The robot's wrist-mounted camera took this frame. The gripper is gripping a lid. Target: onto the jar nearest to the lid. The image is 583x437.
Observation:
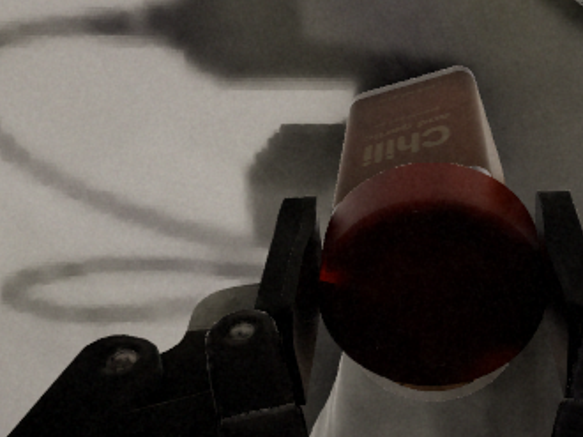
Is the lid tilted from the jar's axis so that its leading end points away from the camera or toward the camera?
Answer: toward
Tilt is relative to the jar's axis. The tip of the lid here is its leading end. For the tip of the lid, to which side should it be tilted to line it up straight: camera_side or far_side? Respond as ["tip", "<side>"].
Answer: ["tip", "far_side"]
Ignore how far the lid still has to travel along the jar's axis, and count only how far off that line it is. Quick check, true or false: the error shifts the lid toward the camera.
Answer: True
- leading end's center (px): (430, 253)
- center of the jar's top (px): (433, 332)
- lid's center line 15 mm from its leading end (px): (431, 301)
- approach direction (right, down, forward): [0.04, -0.31, 0.95]
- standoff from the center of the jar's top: 7.6 mm
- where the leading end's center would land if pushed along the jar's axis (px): (430, 234)
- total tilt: 4 degrees
